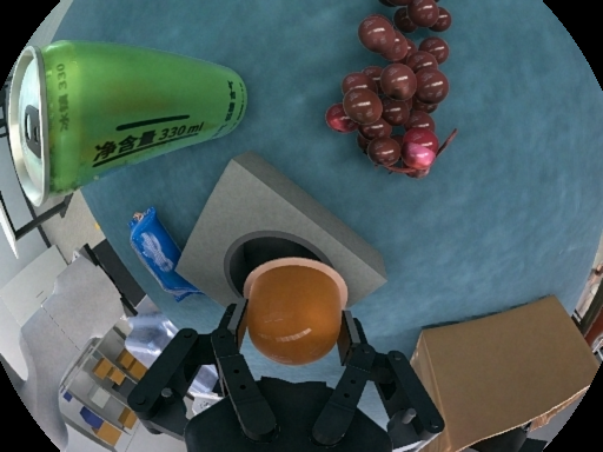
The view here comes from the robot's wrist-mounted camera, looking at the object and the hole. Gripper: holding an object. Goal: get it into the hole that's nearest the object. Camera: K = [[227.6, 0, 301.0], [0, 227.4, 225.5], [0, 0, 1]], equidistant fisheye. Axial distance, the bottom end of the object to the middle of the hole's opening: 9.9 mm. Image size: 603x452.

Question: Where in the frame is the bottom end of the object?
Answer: [295, 297]
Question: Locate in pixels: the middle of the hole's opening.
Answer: [277, 282]
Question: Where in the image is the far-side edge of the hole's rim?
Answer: [269, 313]
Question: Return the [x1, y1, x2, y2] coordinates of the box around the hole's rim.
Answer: [229, 236, 331, 316]
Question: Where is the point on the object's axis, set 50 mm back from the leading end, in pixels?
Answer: [292, 354]
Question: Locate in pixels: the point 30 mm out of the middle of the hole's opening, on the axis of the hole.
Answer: [267, 309]
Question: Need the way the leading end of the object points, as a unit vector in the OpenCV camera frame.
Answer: [0.02, -0.49, 0.87]
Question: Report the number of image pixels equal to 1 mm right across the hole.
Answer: 1.2
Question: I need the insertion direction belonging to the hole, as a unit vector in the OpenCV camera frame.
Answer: [0.17, -0.46, 0.87]
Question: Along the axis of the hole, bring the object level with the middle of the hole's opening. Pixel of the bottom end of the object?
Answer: [297, 289]
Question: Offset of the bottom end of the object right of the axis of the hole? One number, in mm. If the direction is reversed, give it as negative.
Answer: +16.8
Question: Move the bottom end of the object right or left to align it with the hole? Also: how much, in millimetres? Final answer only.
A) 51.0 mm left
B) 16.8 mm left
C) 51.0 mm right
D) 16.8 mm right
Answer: B
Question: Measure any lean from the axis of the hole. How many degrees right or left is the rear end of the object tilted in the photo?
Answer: 9° right.
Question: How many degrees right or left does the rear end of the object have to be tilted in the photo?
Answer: 9° left.
